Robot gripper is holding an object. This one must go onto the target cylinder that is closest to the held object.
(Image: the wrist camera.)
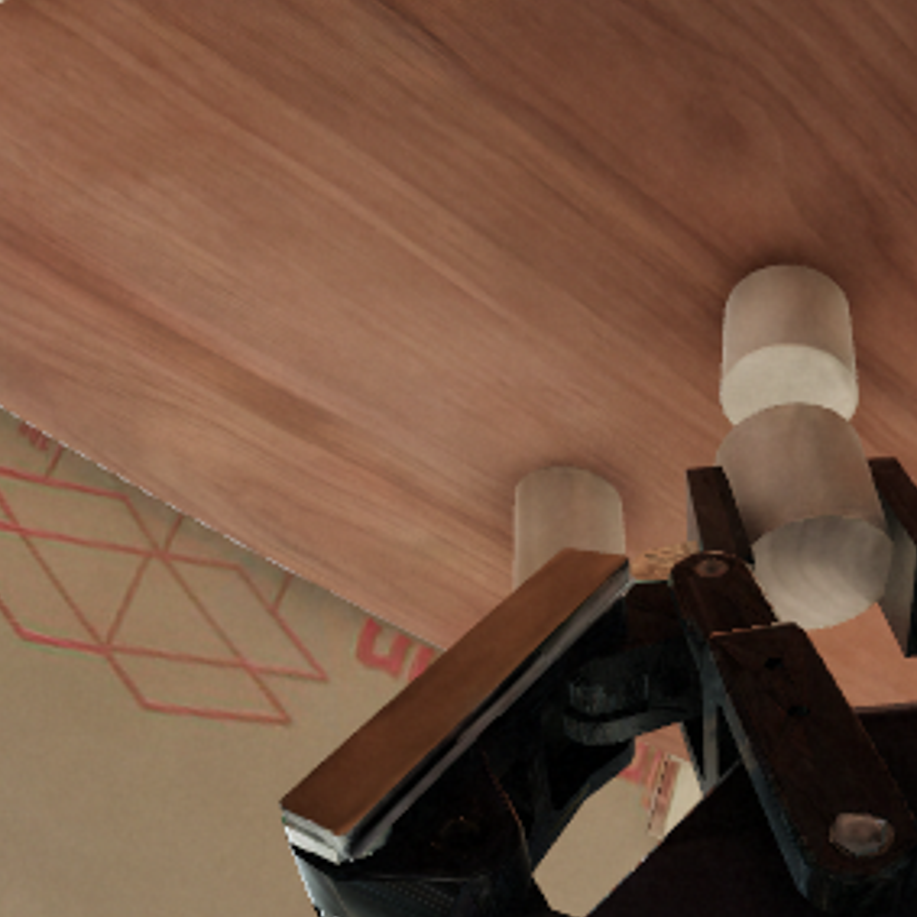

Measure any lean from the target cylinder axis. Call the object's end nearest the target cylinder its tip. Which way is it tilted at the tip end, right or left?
left
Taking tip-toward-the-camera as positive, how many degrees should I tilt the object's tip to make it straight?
6 degrees
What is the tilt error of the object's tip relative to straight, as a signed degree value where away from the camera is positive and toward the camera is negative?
+6°
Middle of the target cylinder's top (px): (789,398)
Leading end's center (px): (788,461)
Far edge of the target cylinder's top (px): (790,447)
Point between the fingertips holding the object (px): (790,508)
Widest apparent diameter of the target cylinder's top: 138 px
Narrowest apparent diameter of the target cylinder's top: 102 px
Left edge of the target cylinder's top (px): (719,400)
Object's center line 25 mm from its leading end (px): (812,555)
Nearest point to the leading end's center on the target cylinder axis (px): (791,468)
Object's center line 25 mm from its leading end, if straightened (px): (790,566)
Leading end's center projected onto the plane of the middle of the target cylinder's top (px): (787,392)
